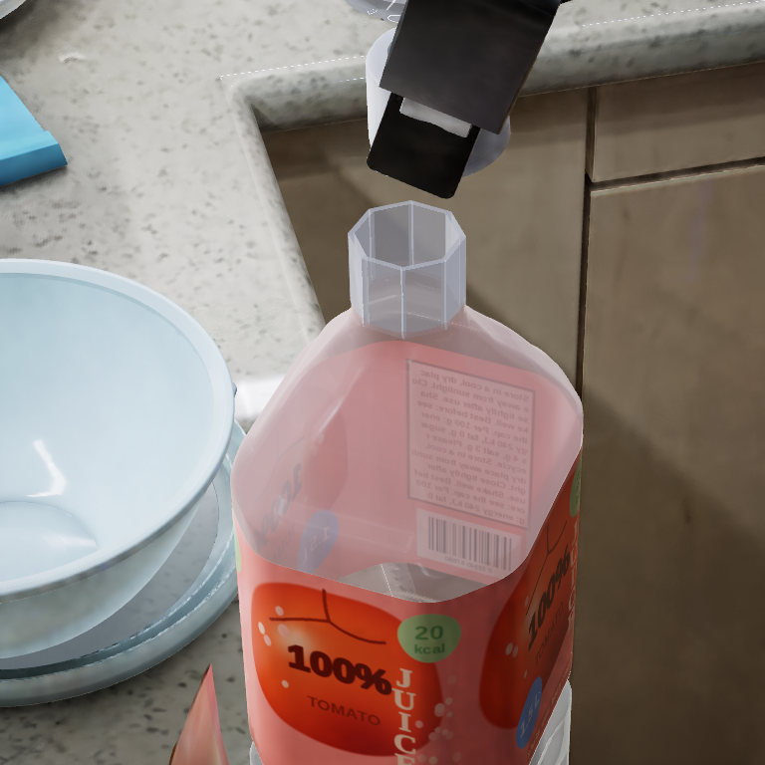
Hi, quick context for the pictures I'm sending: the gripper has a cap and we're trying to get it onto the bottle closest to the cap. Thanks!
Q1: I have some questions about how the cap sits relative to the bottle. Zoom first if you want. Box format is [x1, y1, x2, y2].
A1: [290, 30, 590, 330]
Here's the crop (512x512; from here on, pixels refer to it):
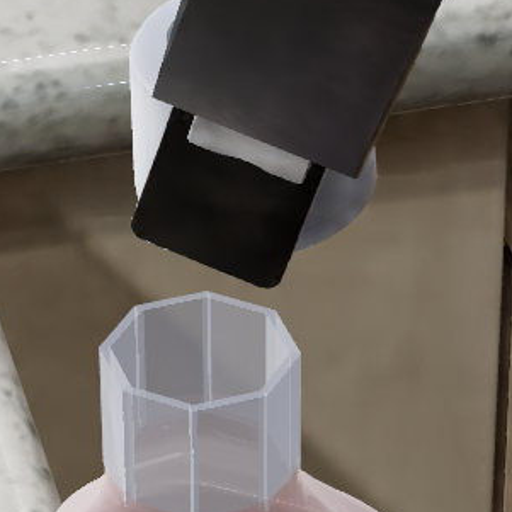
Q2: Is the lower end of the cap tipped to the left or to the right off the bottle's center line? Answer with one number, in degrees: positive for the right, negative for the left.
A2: 5
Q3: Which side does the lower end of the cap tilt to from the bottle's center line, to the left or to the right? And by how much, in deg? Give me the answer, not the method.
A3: right, 5°
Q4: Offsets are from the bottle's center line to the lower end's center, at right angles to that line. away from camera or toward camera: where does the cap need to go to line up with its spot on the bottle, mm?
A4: toward camera, 12 mm
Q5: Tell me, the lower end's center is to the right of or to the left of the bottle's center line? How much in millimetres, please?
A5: right, 8 mm
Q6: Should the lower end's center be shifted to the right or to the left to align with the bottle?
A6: left
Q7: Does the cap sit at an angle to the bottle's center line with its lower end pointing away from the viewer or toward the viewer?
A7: away
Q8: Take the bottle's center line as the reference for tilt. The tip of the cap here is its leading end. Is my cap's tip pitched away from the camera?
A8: Yes.
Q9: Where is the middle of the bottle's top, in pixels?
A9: [200, 349]
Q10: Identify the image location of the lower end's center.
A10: [256, 181]
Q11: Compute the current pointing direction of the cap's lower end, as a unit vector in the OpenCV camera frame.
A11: [0.11, 0.71, 0.70]
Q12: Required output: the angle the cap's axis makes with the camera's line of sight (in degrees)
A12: 51°
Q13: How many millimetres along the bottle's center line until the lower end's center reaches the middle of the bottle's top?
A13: 19 mm
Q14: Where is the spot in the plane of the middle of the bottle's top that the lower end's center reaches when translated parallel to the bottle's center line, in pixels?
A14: [257, 298]
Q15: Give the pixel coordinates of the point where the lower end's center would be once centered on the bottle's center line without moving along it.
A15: [198, 232]
